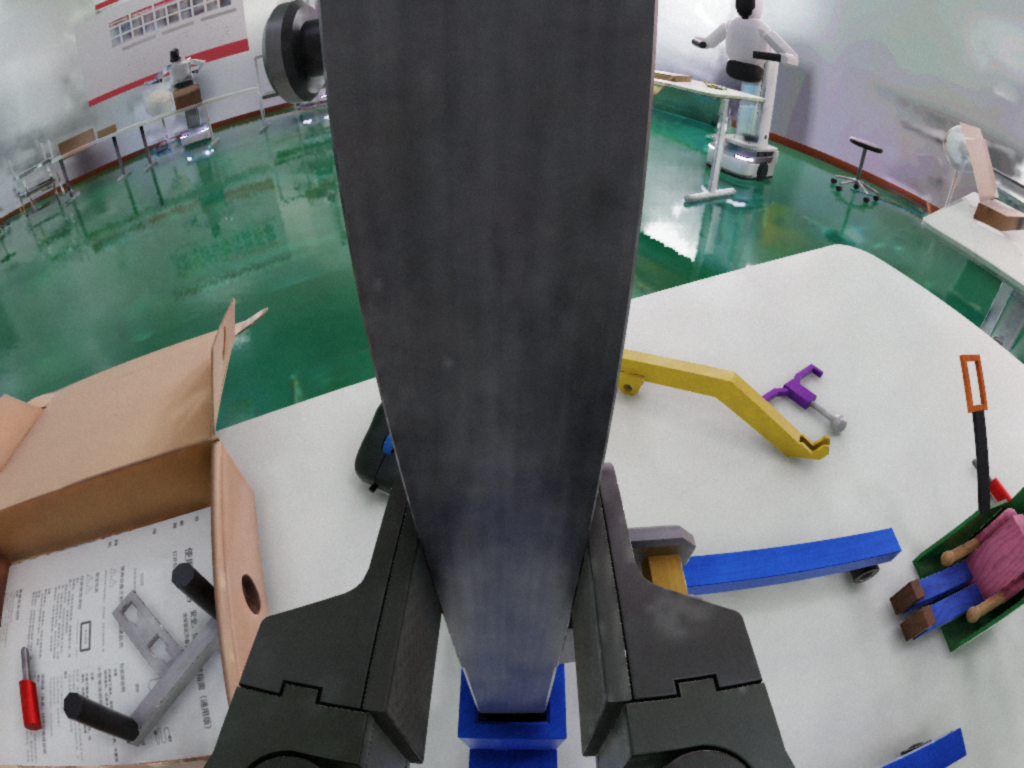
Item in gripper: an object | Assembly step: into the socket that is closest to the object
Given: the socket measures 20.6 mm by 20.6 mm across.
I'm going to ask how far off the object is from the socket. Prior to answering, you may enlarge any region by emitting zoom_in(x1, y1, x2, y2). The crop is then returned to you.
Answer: zoom_in(440, 570, 610, 740)
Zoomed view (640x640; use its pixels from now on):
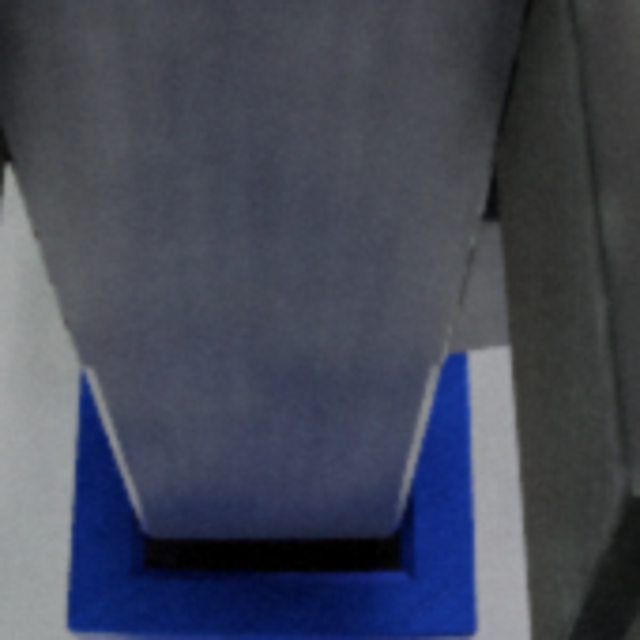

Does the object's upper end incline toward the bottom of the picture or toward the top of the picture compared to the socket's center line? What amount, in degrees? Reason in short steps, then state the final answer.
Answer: Leading end at [270, 426]
50 mm back along its center line: [261, 209]
If it were straight, that would be at [259, 241]
The difference has a component of 31.8 px toward the top of the picture
At about 15.98 px/mm, that's 31.8 / 15.98 = 2.0 mm
Its upper end leans asin(2.0 / 50) = 2° that way, so its leading end points toward the bottom of the picture
Answer: 2° up

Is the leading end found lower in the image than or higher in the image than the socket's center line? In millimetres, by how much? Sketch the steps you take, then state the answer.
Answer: Leading end at [270, 426], socket at [273, 453]
Gap along the axis ≈ 1.6 mm
Pushed straight in, it lands at [270, 430]
Its miss has a component of 22.4 px toward the top of the picture
Scale that way ≈ 11.33 px/mm
Offset = 22.4 / 11.33 = 2.0 mm
Answer: 2.0 mm higher
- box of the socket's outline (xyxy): [136, 331, 407, 574]
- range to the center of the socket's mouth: 15.7 cm
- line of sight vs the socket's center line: 12°
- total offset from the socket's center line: 2.0 mm
